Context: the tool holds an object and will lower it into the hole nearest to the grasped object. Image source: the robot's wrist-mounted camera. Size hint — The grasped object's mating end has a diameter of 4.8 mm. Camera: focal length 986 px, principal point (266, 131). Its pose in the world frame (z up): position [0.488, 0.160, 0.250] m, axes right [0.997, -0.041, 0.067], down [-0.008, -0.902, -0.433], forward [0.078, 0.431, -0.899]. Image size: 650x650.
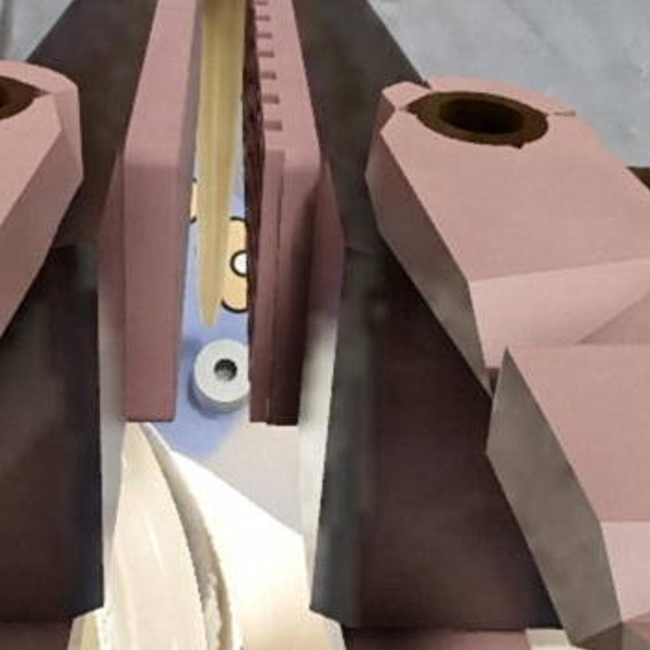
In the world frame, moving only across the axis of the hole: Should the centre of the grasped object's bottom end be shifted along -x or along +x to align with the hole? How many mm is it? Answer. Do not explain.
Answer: +x, 4 mm
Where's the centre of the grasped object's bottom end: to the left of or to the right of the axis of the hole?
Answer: left
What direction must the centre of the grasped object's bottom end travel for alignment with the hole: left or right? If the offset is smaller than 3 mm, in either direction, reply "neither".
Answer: right
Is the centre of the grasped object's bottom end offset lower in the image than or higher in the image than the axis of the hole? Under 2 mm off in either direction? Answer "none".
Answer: higher
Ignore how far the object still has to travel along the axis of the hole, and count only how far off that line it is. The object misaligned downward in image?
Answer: No
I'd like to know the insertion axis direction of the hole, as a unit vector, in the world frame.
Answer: [0.00, 0.00, -1.00]
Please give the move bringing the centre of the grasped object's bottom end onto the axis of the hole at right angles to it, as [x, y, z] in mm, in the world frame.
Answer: [3.9, -10.3, 0.0]
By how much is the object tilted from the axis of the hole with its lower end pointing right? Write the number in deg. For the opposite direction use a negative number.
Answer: 0
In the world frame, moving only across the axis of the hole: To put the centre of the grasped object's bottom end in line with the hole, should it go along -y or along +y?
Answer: -y
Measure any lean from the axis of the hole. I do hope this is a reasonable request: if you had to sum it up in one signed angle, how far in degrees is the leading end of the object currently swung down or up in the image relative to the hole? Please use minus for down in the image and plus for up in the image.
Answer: -2°
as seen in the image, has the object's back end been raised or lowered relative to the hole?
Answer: it's been raised.
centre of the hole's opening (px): (225, 370)
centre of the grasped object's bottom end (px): (208, 320)
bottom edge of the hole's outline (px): (225, 382)
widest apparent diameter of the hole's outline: 24 px
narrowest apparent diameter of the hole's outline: 23 px
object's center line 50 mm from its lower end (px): (212, 241)
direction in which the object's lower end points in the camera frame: [-0.07, 0.47, 0.88]
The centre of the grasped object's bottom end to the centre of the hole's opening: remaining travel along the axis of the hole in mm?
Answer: Hard to tell from nearly end-on: probably 0 to 15 mm. A side view would help.
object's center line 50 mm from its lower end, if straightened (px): (212, 251)
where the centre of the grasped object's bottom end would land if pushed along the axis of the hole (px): (208, 327)
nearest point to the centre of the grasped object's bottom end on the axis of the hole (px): (226, 364)
